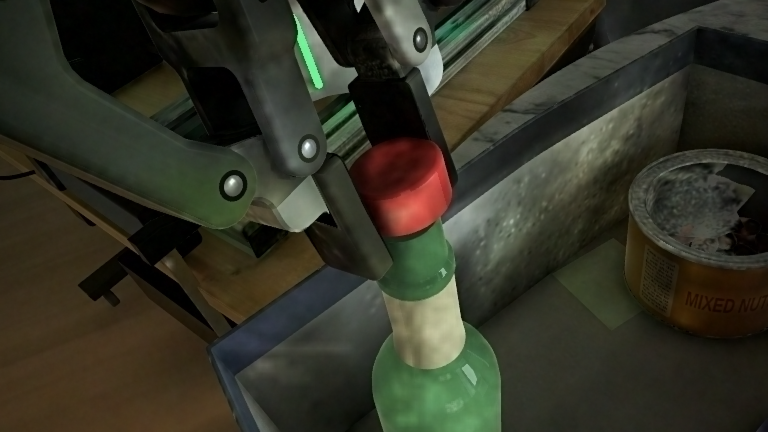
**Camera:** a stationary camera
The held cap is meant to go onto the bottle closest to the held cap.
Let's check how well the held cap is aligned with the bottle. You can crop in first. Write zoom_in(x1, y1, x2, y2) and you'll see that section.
zoom_in(330, 150, 490, 310)
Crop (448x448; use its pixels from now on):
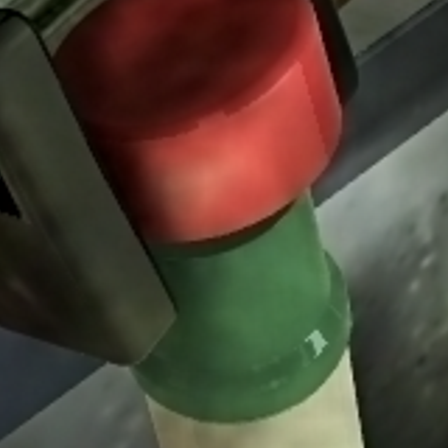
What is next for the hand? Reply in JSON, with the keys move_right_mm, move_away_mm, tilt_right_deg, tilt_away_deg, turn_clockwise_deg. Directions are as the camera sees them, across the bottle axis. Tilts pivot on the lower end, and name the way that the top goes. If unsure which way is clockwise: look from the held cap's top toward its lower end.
{"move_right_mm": -2.0, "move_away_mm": 0.2, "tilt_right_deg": 4, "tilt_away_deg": -3, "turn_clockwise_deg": 0}
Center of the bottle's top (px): (199, 181)
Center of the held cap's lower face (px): (210, 147)
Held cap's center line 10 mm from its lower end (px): (182, 67)
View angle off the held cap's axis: 52°
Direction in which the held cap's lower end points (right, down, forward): [0.29, 0.72, 0.63]
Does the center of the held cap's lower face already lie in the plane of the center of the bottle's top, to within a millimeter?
No
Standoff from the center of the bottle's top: 4.2 mm
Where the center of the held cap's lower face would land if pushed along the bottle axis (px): (218, 177)
